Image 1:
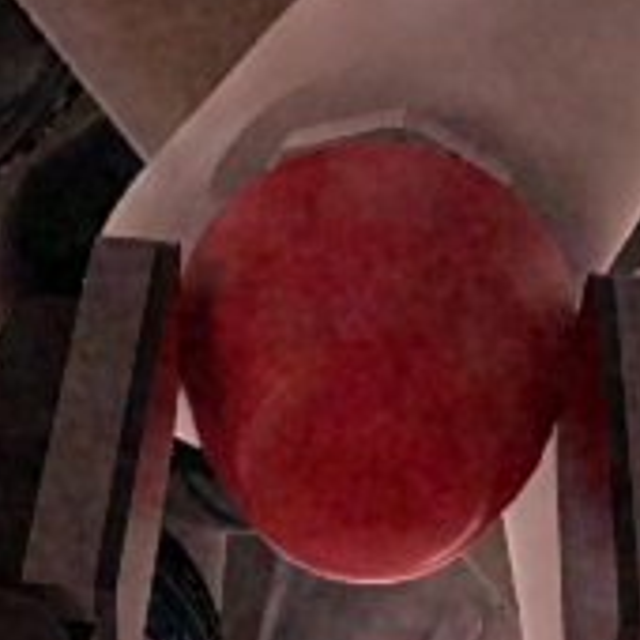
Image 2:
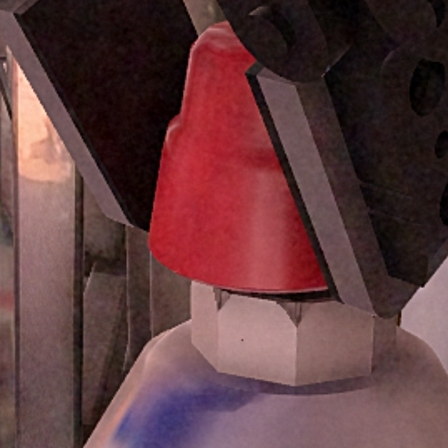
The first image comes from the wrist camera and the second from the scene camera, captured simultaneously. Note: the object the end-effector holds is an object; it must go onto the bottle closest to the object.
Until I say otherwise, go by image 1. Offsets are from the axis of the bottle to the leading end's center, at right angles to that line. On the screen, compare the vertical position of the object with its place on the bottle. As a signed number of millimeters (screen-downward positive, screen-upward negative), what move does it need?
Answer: -3.8 mm
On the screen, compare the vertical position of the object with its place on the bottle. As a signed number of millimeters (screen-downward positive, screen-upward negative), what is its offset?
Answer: +3.8 mm
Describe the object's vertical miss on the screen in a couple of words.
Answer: Too far down
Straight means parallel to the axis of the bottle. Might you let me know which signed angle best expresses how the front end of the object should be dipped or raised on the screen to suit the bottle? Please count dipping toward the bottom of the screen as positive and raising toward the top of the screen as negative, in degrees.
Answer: +5°
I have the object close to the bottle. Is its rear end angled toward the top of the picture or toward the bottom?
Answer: Bottom
